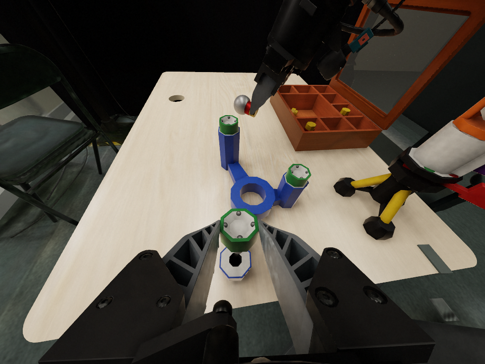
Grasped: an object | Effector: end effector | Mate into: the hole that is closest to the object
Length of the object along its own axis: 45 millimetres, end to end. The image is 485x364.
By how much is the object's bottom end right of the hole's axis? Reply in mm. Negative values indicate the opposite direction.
2
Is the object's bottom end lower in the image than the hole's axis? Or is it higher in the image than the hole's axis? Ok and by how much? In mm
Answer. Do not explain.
higher, 4 mm
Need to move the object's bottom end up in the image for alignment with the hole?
no
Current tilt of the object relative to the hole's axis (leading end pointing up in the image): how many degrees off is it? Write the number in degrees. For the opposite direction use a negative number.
-12
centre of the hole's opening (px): (235, 259)
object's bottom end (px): (237, 249)
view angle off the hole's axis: 10 degrees
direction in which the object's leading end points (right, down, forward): [-0.04, 0.75, 0.66]
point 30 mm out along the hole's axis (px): (235, 253)
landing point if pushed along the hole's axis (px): (237, 256)
